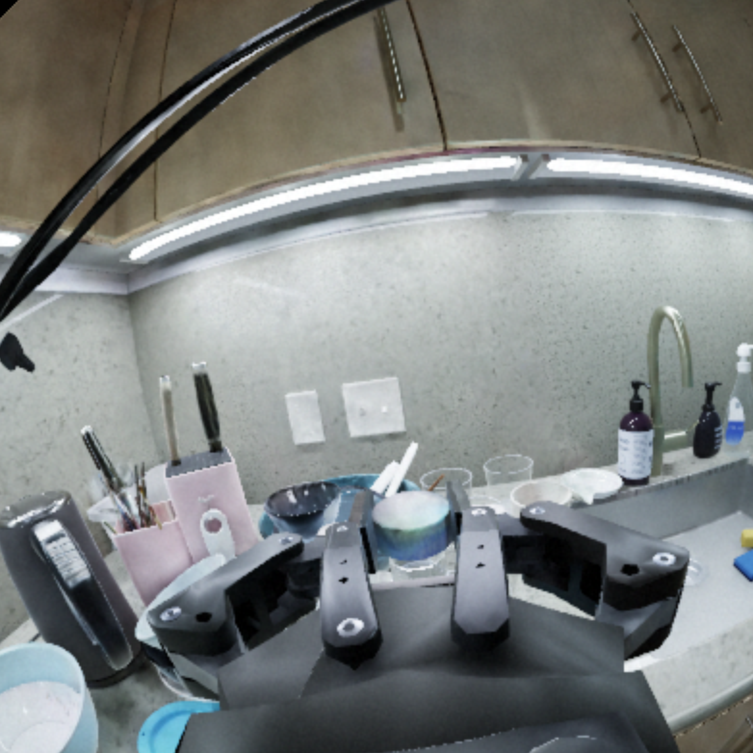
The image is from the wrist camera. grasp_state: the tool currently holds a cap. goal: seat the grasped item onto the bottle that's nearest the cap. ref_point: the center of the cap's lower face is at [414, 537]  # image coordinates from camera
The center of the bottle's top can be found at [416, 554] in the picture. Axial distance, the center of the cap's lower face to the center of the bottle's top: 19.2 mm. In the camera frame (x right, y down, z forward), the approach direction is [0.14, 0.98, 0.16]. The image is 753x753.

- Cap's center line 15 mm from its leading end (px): [411, 508]
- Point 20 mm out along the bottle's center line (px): [411, 519]
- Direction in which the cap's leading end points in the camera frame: [0.13, 0.97, 0.22]
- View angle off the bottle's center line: 56 degrees
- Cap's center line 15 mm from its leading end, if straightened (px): [410, 507]
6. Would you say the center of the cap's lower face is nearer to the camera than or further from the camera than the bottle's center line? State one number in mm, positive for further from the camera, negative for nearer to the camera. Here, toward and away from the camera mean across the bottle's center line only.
-15.2
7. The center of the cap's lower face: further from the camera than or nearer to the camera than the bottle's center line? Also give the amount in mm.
Nearer, 15.2 mm
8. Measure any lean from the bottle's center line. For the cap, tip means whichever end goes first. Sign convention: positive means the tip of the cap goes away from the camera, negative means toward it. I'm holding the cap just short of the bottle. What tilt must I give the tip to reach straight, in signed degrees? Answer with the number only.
-3
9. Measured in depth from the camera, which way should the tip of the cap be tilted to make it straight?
Toward the camera
